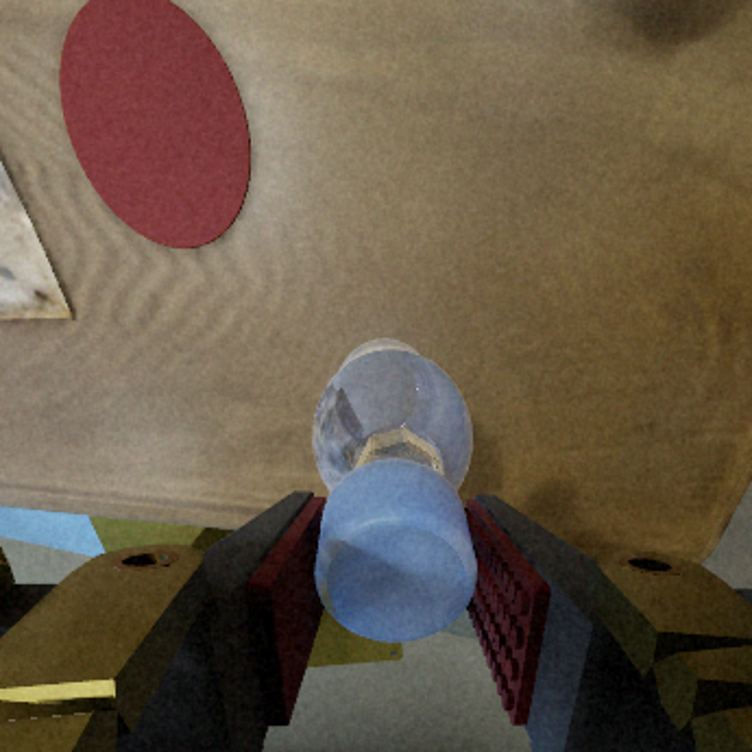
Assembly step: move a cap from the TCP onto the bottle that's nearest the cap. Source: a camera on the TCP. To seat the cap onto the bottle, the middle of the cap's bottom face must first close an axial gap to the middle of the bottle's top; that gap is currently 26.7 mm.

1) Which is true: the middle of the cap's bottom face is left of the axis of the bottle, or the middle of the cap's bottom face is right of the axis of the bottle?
left
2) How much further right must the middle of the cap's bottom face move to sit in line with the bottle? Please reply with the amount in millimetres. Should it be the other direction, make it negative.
+2.5
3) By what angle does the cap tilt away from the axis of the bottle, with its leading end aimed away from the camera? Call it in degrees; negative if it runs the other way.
-9
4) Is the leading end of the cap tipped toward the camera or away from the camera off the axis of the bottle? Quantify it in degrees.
toward, 9°
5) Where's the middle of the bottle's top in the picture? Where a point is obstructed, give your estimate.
x=400, y=492
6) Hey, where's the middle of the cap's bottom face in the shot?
x=394, y=527
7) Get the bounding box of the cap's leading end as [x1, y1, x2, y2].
[322, 456, 464, 584]
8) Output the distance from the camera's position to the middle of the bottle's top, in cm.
13.1 cm
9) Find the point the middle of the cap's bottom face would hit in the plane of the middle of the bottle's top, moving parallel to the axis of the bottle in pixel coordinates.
x=391, y=492
